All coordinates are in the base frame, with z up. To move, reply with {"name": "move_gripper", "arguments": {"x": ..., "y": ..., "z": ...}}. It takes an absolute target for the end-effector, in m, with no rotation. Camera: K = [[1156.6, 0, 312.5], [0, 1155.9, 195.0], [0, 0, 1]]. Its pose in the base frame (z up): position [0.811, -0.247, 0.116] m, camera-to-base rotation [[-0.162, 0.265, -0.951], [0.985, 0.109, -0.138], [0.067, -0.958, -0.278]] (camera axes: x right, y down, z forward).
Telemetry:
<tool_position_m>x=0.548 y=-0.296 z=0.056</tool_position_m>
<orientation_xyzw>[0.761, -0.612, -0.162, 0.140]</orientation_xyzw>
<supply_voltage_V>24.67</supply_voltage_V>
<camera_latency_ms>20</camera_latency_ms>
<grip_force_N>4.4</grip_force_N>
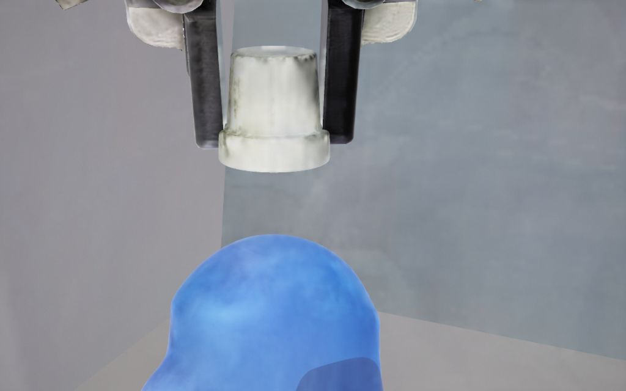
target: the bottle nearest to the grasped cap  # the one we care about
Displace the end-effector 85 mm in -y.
{"name": "move_gripper", "arguments": {"x": 0.548, "y": -0.381, "z": 0.056}}
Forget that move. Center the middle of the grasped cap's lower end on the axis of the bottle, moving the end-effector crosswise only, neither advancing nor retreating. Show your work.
Now at x=0.548 y=-0.296 z=0.056
Move by x=-0.007 y=0.000 z=0.000
x: 0.548 - 0.007 = 0.541
y: -0.296 + 0.000 = -0.296
z: 0.056 + 0.000 = 0.056
Answer: {"name": "move_gripper", "arguments": {"x": 0.541, "y": -0.296, "z": 0.056}}
